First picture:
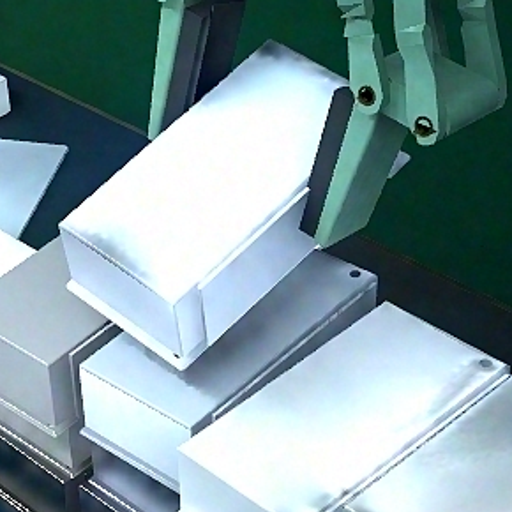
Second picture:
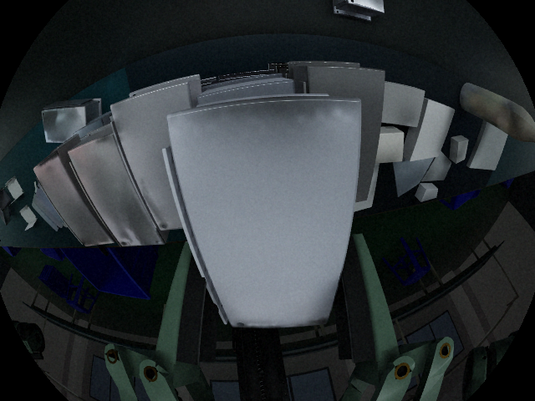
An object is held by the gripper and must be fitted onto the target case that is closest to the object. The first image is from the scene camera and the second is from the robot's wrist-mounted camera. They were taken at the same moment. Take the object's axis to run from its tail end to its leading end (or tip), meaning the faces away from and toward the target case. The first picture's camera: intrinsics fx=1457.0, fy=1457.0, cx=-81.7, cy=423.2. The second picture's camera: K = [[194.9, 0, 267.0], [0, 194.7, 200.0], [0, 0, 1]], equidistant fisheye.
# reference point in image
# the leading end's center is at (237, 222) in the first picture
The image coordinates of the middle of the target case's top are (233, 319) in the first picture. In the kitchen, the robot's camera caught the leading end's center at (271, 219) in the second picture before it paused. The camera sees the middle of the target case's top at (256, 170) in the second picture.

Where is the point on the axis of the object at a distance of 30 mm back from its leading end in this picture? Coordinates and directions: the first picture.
(232, 163)

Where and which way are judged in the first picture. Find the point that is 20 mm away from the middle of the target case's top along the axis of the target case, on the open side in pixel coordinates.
(232, 274)

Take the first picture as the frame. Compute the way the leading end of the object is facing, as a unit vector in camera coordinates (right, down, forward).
[0.24, 0.52, 0.82]

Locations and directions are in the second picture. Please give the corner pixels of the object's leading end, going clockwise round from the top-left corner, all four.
(195, 105), (329, 94), (318, 288), (236, 291)

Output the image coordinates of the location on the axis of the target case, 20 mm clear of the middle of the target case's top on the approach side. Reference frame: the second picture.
(259, 189)

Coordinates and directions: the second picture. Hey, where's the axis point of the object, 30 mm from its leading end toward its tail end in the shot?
(270, 264)

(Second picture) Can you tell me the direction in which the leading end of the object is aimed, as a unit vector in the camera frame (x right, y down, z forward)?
[0.03, -0.44, 0.90]

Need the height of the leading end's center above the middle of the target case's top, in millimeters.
36 mm

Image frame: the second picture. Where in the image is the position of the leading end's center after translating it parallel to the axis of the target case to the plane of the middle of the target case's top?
(263, 178)

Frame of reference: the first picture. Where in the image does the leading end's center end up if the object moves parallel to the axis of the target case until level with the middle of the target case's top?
(238, 306)

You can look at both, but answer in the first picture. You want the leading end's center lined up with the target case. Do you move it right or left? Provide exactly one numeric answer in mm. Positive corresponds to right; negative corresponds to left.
-2

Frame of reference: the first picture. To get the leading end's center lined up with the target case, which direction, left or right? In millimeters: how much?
left, 2 mm

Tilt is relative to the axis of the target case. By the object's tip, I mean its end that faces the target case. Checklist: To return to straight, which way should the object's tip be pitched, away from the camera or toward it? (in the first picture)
The tip should be pitched 15° toward the camera.

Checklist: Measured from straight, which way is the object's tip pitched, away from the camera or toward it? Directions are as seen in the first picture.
The tip is pitched 15° away from the camera.

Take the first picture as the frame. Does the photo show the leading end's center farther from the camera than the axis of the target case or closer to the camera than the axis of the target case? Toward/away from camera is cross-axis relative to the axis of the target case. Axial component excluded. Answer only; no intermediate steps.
farther

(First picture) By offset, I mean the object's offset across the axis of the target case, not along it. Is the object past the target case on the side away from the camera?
Yes

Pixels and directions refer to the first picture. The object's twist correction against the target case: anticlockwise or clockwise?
The twist correction is anticlockwise.

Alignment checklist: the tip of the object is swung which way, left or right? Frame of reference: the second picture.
right

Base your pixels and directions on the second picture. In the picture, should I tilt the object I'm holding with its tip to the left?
Yes
